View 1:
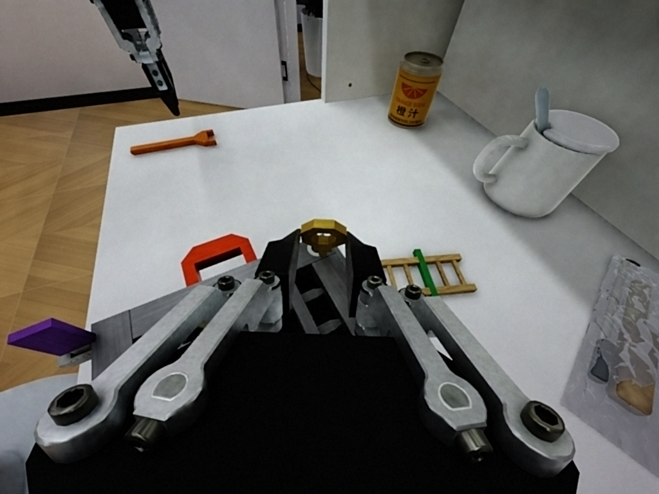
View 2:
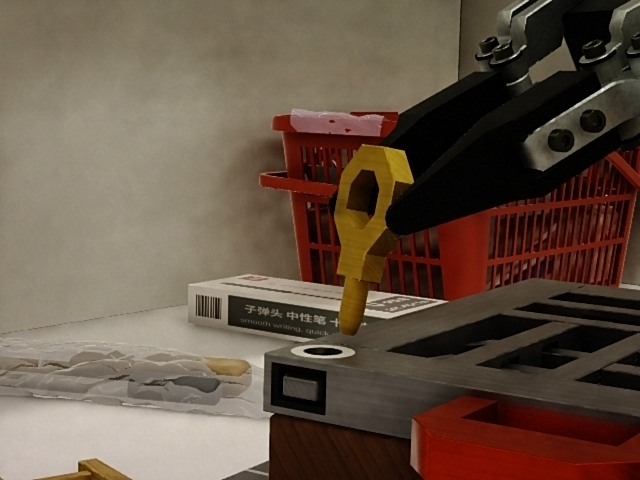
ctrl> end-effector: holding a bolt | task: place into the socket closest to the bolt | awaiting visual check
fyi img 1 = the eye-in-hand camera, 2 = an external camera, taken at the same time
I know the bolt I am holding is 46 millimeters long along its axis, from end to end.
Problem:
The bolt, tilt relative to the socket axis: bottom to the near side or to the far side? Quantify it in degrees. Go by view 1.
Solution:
far side, 11°

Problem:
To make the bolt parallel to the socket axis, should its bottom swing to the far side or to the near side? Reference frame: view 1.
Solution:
near side

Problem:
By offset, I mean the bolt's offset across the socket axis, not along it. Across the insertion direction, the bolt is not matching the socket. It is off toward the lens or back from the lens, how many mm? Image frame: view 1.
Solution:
Toward the lens, 8.7 mm.

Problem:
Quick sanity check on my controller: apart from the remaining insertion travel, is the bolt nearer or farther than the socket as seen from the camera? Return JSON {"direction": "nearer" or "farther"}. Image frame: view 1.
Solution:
{"direction": "nearer"}

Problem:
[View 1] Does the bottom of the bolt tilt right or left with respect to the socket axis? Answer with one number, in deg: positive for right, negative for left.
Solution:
0
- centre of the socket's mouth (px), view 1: (317, 247)
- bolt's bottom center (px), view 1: (322, 255)
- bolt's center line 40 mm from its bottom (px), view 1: (323, 228)
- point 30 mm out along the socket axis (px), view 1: (317, 220)
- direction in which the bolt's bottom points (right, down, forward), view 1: [-0.04, 0.41, 0.91]
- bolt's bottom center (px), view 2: (347, 334)
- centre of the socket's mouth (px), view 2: (323, 351)
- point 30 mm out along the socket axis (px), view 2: (326, 224)
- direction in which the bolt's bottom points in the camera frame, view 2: [-0.19, 0.98, 0.04]
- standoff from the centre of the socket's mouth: 2.7 mm
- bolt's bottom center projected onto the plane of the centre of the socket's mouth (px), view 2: (347, 345)
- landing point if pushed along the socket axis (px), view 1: (322, 257)

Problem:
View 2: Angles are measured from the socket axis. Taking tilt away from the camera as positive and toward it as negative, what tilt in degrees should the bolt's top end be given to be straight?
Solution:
-5°

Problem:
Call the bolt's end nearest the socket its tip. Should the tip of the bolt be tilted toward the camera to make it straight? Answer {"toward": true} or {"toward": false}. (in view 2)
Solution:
{"toward": false}
